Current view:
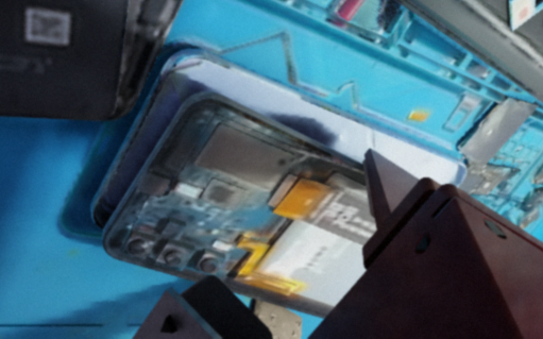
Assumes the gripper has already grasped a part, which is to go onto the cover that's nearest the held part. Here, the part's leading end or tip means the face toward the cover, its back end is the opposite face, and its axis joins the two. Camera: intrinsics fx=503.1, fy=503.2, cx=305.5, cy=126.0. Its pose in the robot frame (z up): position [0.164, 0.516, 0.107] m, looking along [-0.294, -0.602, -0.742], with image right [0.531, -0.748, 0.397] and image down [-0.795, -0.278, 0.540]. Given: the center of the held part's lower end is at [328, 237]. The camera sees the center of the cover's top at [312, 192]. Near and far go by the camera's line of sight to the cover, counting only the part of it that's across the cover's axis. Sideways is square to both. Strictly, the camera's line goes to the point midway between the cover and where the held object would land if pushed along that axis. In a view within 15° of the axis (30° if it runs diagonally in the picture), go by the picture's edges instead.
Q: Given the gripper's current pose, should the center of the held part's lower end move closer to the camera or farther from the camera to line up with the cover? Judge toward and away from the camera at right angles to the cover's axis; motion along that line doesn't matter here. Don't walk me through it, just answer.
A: Closer

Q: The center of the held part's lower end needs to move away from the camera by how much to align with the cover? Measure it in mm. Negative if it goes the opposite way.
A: -6

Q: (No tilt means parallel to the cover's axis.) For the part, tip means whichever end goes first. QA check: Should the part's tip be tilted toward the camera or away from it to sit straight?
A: The tip should be tilted 8° toward the camera.

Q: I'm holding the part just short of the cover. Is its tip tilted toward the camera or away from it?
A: Away from the camera.

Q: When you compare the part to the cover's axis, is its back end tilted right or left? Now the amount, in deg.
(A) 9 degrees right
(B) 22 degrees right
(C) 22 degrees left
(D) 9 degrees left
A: D

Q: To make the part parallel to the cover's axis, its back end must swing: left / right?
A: Right

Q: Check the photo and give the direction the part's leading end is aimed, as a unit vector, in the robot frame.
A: [0.06, -0.19, -0.98]

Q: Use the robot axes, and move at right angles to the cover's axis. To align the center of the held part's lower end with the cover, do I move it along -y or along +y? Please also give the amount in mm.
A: +y, 3 mm

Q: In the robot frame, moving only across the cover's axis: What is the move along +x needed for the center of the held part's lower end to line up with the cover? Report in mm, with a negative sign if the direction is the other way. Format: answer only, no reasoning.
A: 7

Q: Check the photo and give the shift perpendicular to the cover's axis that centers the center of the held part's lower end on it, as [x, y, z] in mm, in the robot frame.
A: [7.3, 3.1, 0.0]

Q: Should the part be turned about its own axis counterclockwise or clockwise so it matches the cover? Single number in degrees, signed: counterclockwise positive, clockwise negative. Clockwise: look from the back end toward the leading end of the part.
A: 1
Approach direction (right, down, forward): [-0.40, -0.54, 0.74]
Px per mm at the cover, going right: 2.3
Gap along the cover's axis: 19 mm
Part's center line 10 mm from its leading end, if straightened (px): [339, 255]
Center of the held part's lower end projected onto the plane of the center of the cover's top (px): [309, 206]
